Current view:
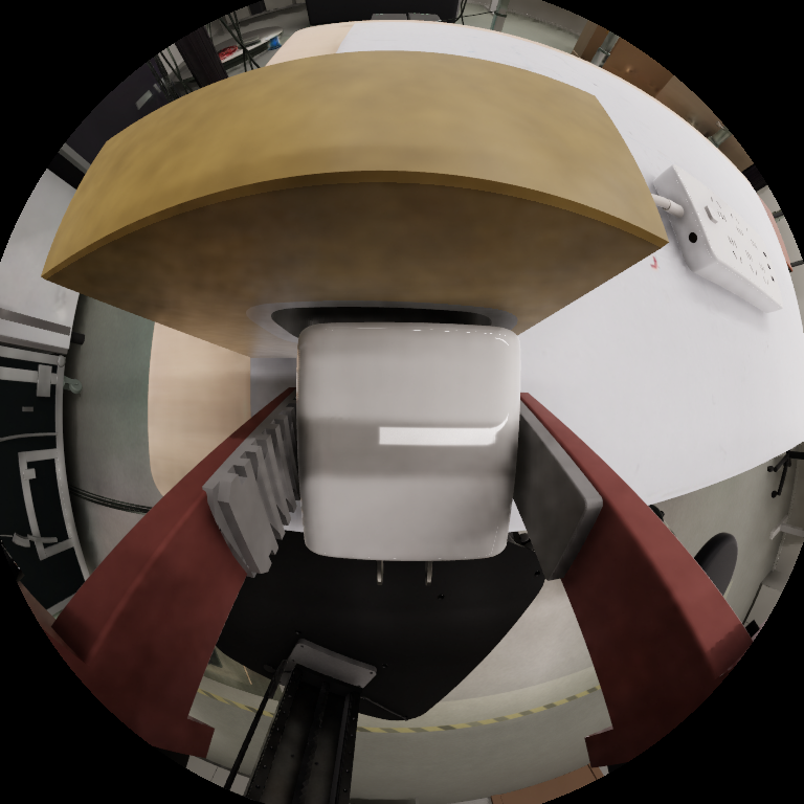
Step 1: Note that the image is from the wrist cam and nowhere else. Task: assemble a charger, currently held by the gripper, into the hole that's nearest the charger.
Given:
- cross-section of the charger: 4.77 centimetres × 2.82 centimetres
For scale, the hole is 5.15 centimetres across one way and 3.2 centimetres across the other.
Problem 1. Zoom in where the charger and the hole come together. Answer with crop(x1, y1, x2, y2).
crop(140, 190, 610, 660)
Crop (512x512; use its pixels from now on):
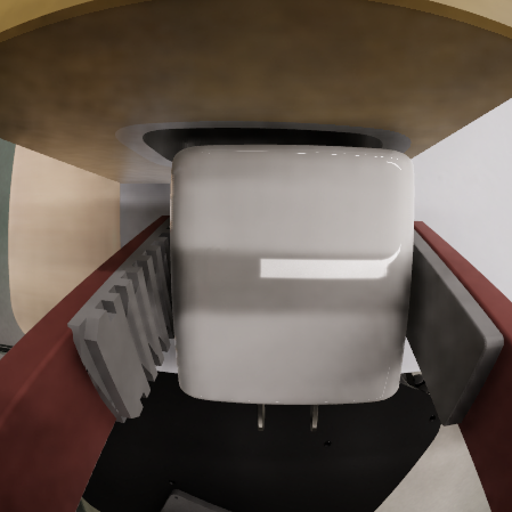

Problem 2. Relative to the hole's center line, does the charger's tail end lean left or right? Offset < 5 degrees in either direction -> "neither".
neither

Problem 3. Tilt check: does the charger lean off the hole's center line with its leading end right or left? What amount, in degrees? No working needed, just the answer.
left, 1 degree
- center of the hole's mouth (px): [262, 151]
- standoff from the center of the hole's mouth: 2.4 mm

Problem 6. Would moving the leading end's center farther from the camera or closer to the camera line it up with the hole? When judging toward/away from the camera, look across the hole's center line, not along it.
farther

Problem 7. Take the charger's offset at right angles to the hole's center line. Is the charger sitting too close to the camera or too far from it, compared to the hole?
Too close
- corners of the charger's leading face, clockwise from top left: [163, 144], [423, 148], [381, 169], [201, 166]
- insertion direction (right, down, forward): [0.03, -1.00, 0.03]
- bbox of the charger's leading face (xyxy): [163, 144, 423, 169]
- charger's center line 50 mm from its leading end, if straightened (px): [285, 386]
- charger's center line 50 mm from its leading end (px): [288, 379]

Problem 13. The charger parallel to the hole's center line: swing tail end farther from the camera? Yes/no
no

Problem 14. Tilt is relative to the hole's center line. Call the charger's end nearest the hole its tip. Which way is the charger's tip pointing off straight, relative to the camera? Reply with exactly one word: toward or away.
toward
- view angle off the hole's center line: 74 degrees
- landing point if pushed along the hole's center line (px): [293, 145]
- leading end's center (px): [293, 156]
